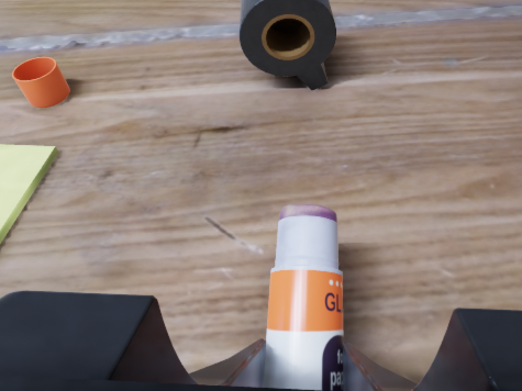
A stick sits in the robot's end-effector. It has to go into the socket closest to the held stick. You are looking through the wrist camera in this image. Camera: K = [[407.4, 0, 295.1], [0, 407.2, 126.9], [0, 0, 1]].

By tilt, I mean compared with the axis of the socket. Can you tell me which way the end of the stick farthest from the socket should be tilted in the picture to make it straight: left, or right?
Right

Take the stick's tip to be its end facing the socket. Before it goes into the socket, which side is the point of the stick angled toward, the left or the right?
It's angled toward the right.

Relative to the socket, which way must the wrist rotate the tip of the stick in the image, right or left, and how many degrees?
Left, 8 degrees

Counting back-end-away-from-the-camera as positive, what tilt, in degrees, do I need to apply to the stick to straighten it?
-17 degrees
